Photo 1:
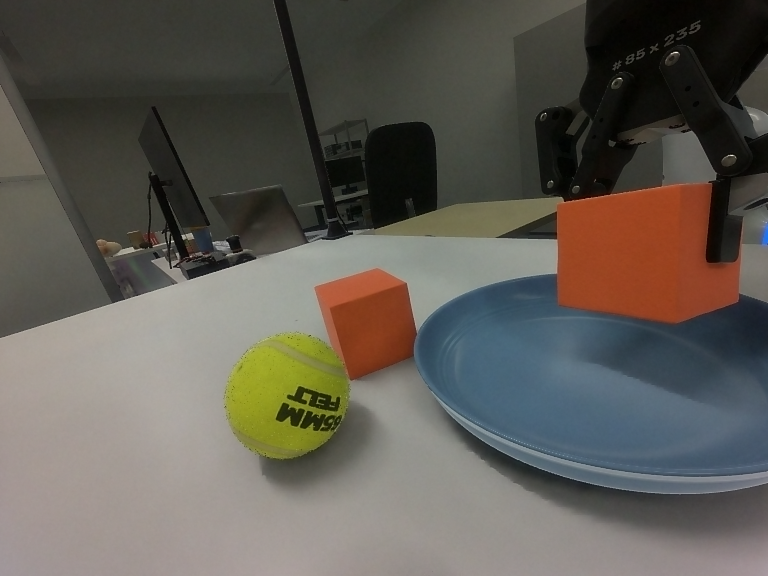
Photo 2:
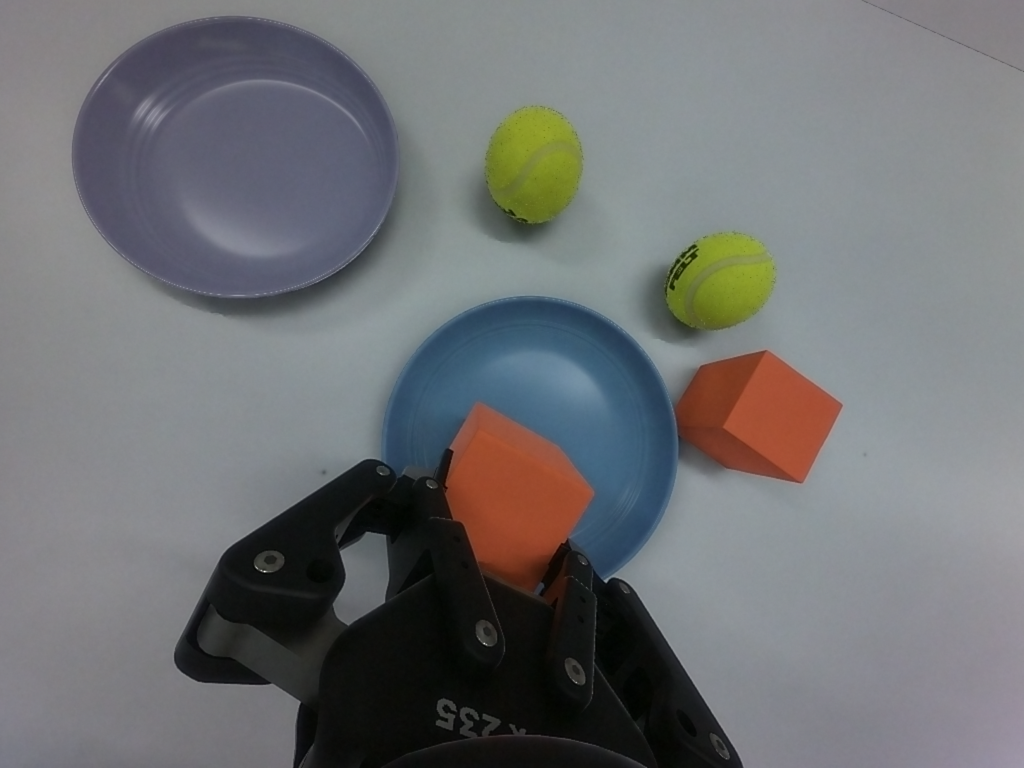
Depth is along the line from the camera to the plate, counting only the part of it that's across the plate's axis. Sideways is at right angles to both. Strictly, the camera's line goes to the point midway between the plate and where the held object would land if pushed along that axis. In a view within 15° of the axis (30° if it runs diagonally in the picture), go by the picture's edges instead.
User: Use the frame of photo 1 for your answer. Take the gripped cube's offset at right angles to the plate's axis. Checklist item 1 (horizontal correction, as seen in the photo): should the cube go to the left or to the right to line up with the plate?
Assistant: Left

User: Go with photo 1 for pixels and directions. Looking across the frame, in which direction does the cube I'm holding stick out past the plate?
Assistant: To the right.

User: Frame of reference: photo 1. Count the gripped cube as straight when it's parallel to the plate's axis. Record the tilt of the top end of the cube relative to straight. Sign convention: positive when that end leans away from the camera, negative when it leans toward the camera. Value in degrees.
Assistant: 12°

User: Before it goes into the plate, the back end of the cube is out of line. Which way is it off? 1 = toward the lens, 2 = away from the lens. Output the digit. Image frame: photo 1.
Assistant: 2

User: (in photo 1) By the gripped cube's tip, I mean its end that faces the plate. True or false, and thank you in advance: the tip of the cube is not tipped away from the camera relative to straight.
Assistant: True
